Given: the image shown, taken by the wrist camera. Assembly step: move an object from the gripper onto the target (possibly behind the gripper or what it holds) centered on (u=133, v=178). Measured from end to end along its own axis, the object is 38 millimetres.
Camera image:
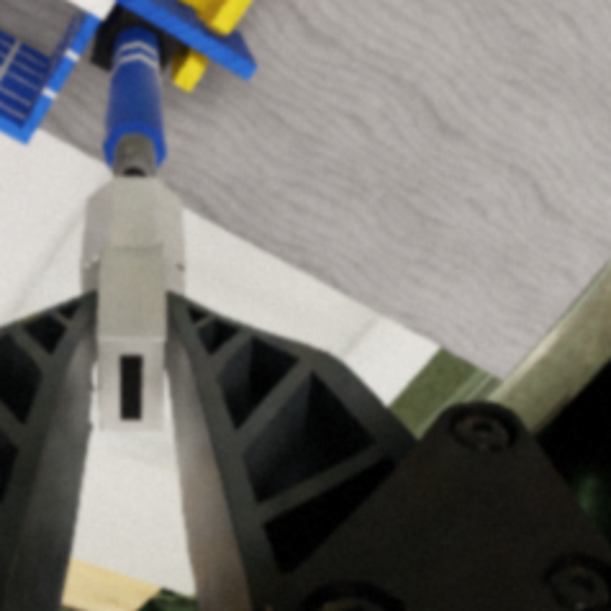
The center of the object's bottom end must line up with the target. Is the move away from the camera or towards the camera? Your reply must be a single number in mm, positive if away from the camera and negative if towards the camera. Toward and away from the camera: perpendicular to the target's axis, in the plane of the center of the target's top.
-1
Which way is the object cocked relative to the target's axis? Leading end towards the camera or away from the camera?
Towards
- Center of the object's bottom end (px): (134, 214)
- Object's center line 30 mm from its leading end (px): (131, 345)
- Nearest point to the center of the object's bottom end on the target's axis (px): (133, 210)
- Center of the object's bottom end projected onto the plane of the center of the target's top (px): (134, 182)
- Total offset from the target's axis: 1 mm
